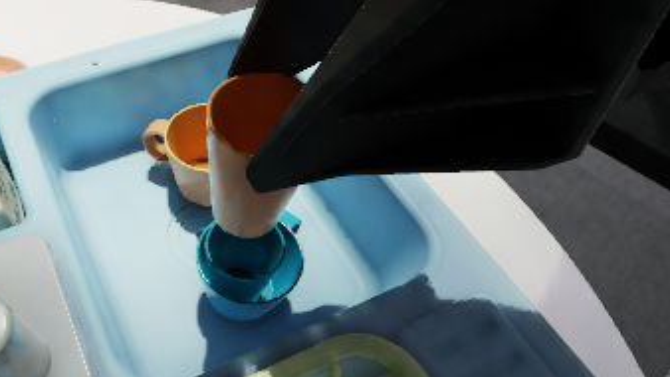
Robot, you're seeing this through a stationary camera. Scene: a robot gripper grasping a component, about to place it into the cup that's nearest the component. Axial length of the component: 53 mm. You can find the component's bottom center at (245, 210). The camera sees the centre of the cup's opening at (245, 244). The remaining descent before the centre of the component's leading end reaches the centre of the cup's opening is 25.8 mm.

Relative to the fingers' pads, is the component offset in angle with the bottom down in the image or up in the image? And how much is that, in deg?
2° down

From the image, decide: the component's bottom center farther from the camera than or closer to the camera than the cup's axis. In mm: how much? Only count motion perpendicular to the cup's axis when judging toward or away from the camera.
1 mm farther
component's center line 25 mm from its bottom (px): (254, 171)
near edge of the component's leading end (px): (239, 238)
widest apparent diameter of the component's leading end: 68 px
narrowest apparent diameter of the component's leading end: 55 px
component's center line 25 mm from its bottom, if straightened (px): (253, 171)
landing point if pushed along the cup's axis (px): (239, 241)
